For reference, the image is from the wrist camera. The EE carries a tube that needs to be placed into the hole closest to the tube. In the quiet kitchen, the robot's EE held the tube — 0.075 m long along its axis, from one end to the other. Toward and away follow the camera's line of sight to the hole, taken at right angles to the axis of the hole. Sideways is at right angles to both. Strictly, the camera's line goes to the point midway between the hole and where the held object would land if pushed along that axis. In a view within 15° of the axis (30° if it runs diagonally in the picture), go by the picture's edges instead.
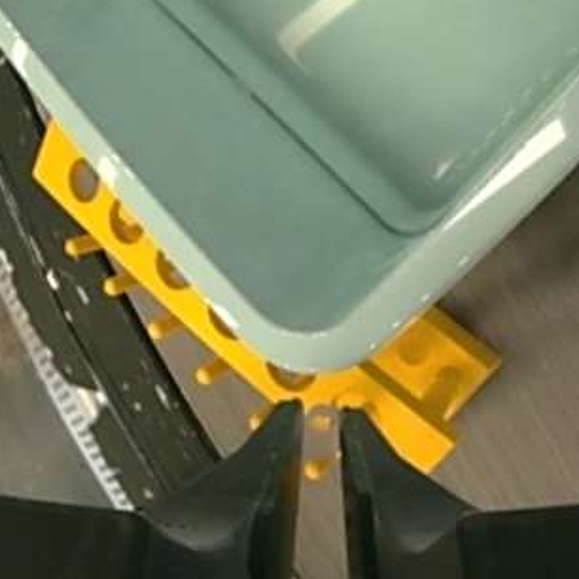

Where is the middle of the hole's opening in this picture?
[354, 419]
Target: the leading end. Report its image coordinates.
[321, 418]
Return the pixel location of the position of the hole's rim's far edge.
[338, 436]
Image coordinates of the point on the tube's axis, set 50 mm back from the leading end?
[320, 429]
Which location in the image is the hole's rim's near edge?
[371, 401]
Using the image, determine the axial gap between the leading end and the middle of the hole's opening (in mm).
7.3 mm
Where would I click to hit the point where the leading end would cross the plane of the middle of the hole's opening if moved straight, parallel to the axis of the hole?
[329, 410]
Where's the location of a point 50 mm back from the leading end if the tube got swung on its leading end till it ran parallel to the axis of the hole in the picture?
[252, 486]
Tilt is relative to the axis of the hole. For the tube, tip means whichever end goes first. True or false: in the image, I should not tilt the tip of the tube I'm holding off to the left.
True
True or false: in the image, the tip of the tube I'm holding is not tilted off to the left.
False
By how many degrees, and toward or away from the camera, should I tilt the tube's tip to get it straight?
34 degrees, toward the camera.
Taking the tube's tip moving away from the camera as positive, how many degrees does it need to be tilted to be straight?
-34°
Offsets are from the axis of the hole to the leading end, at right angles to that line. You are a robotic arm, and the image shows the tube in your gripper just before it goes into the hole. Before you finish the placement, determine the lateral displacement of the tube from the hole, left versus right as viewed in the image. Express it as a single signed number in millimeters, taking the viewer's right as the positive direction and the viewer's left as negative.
-9.3 mm
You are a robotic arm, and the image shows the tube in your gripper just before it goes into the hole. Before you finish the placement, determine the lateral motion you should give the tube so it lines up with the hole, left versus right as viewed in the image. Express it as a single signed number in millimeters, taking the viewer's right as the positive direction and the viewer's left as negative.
+9.3 mm
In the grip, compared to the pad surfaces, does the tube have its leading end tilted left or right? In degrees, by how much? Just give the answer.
0°
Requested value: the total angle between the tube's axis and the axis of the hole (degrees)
34°
